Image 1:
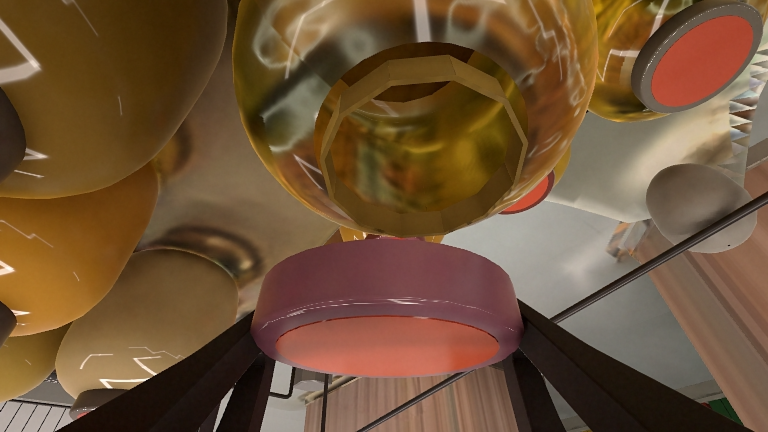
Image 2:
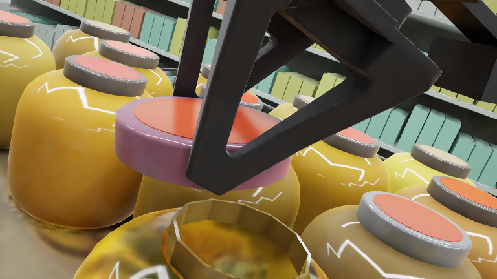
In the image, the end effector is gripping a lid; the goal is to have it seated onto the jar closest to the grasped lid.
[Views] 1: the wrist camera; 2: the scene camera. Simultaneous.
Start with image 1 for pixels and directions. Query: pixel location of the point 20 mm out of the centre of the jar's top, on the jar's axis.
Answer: [430, 221]
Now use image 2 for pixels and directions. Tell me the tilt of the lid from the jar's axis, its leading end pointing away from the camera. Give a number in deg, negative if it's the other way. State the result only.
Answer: 0.8
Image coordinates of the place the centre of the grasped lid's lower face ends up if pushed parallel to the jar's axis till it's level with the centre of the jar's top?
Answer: [185, 212]
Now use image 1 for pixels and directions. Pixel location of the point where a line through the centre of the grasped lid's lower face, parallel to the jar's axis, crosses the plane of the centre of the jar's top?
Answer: [384, 227]
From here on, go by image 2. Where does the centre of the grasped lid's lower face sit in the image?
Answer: [204, 151]
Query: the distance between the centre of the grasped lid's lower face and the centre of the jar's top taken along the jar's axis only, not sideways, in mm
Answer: 29.5 mm
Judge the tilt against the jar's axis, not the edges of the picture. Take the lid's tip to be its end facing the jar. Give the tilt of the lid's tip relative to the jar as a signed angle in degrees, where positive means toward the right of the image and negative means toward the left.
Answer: +8.8°
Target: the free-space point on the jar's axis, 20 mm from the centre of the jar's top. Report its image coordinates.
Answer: [257, 196]
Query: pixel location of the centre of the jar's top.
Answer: [243, 236]
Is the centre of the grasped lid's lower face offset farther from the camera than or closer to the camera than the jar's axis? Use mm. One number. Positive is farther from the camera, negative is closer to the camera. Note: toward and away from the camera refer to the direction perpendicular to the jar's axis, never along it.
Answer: 4.0
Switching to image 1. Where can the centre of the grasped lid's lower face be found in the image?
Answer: [387, 301]
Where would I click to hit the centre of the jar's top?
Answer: [422, 173]
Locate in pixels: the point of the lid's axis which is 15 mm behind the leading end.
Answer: [387, 353]
